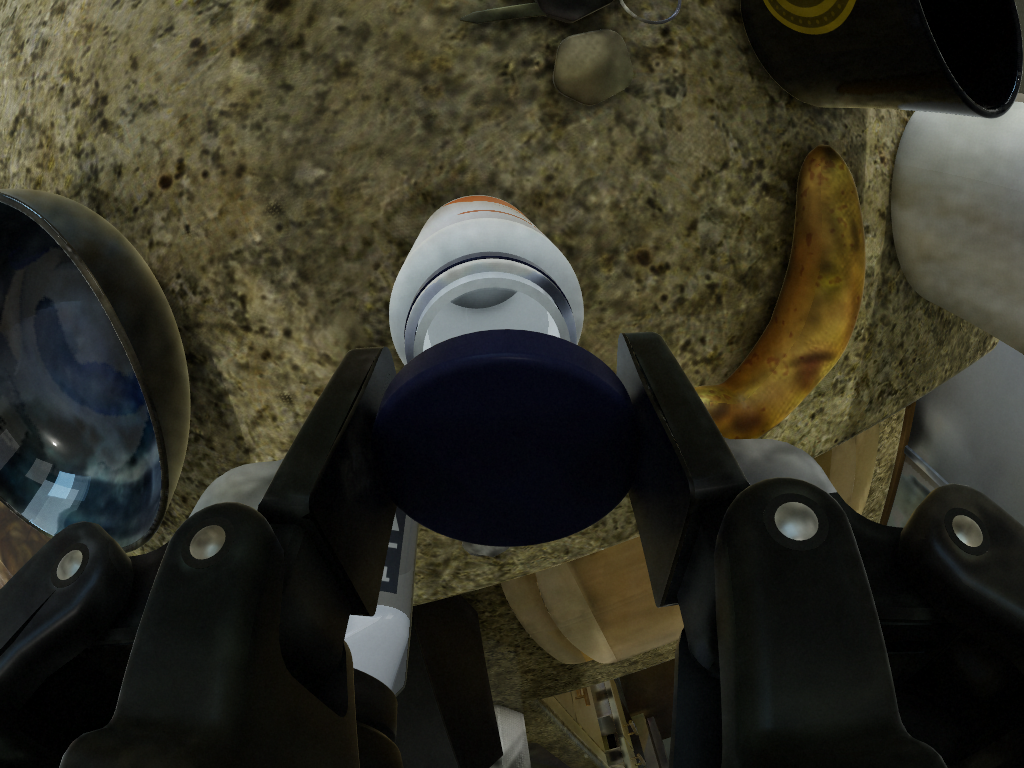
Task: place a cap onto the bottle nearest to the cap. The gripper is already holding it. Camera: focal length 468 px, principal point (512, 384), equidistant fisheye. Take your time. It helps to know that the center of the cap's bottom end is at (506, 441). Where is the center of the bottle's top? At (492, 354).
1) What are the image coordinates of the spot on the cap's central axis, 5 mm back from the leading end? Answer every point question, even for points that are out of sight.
(506, 465)

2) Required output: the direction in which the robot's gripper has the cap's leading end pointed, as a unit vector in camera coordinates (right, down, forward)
[-0.01, -0.60, 0.80]

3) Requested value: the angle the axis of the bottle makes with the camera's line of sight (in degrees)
24

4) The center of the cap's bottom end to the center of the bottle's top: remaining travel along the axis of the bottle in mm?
31.6 mm

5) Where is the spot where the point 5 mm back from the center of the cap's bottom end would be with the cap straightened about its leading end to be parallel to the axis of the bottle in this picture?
(509, 461)

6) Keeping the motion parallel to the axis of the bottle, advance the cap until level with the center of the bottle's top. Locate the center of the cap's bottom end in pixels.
(492, 354)

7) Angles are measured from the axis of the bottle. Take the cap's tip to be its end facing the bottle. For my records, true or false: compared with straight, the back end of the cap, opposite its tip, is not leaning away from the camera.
False

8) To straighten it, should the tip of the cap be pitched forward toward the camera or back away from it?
The tip should be pitched back away from the camera.

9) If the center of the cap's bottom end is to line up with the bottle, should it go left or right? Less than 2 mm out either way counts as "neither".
neither

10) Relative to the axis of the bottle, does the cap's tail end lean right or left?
Left

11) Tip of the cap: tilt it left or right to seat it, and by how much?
Left by 7°
